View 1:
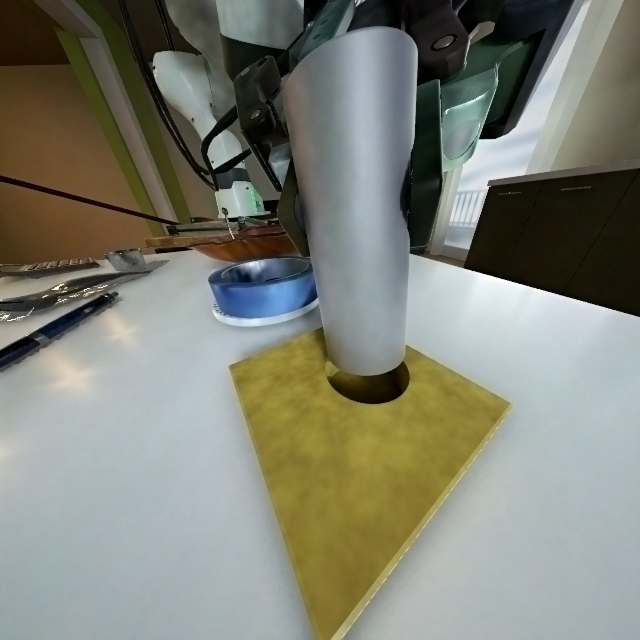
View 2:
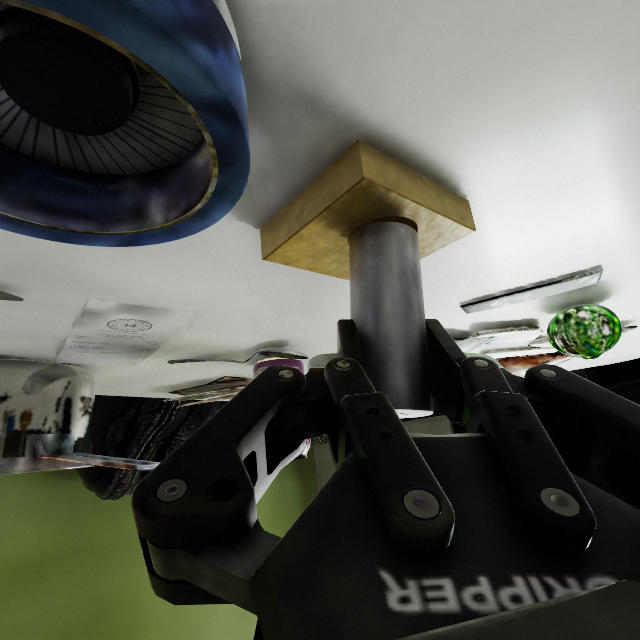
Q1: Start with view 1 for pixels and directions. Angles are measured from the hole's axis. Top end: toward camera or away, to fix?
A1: toward
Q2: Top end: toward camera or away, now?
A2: away
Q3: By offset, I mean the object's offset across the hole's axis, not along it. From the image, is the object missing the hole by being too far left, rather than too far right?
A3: Yes
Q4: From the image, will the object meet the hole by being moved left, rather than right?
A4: No
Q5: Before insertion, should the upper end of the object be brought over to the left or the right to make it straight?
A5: right
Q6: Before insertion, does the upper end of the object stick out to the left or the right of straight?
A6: left
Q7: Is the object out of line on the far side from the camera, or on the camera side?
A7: On the far side from the camera, 5 mm.
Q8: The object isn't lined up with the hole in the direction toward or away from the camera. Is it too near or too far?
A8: Too far
